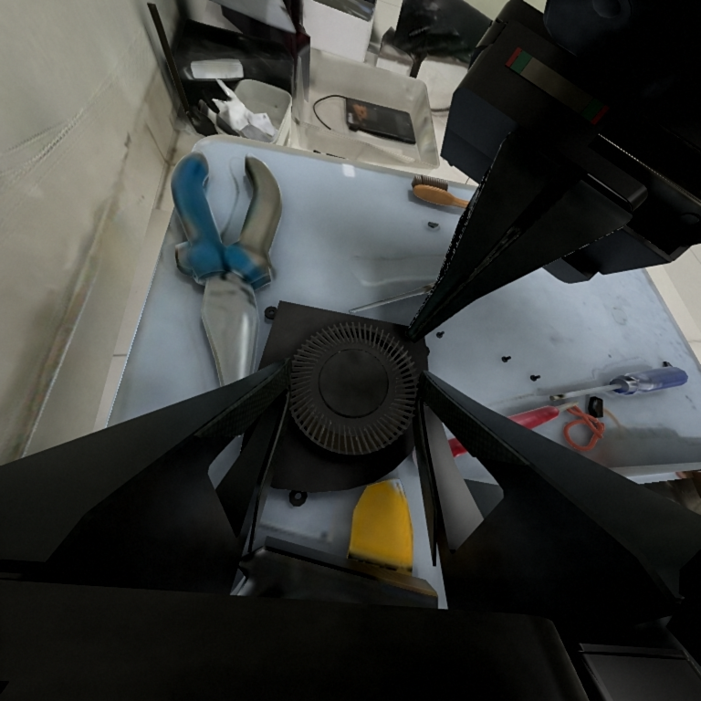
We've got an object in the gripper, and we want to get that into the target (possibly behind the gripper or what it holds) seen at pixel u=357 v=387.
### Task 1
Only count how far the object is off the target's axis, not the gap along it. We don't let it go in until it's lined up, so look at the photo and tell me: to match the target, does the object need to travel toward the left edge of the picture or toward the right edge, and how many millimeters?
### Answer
Toward the right edge, 4.2 mm

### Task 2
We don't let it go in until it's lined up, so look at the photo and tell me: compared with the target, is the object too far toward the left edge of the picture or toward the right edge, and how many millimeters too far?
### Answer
Toward the left edge, 4.2 mm

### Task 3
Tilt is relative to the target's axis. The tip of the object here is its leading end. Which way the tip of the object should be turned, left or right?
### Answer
It should be turned to the left.
